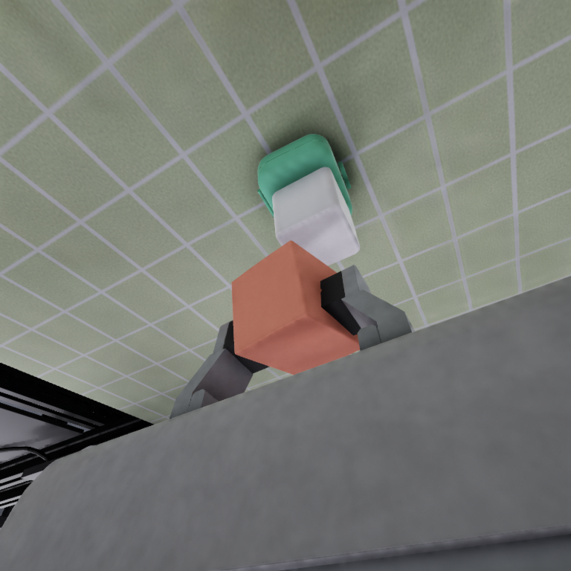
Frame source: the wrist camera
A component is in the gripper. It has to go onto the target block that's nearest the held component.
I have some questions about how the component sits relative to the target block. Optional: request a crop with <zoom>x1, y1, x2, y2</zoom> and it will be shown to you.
<zoom>180, 180, 410, 410</zoom>
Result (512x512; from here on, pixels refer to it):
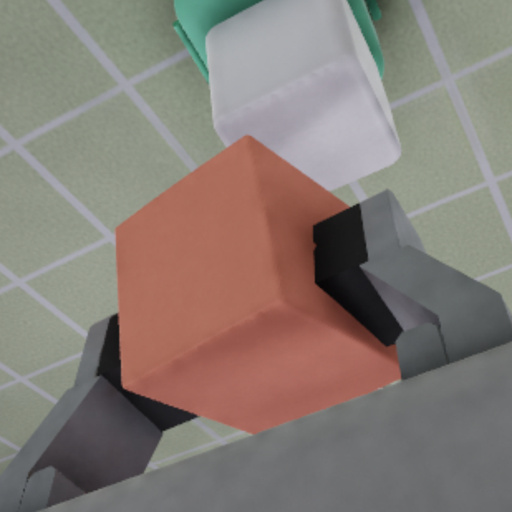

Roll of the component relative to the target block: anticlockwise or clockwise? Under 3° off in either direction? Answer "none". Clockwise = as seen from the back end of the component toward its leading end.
Anticlockwise

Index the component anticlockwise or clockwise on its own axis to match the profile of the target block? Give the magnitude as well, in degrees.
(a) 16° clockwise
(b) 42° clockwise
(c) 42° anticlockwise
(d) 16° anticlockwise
a

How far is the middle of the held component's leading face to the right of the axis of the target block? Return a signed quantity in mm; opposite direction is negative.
-16

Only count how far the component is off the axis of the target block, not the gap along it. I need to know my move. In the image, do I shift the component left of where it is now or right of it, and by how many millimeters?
Right of it, 16 mm

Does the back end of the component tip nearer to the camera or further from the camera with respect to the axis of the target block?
Further

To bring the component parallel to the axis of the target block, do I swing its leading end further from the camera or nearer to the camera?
Further

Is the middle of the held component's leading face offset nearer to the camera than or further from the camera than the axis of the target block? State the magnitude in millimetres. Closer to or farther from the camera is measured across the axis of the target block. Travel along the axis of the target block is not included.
3 mm nearer

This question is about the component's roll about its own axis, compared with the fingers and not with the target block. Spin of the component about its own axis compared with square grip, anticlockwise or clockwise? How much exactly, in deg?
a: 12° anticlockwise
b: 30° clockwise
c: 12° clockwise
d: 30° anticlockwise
a

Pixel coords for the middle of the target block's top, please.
(309, 143)

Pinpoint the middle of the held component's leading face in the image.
(242, 223)

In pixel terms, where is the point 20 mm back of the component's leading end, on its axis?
(255, 311)

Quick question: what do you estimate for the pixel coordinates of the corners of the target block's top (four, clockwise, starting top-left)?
(203, 124), (354, 51), (407, 161), (272, 218)

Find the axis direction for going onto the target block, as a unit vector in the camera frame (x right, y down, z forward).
[-0.08, -0.72, 0.69]

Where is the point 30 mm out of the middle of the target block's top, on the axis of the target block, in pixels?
(332, 246)

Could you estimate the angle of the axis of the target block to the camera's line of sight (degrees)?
41

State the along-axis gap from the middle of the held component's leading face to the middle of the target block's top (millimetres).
23

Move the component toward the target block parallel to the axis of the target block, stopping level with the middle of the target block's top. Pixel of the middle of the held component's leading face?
(233, 147)

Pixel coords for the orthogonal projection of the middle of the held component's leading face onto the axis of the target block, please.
(326, 218)
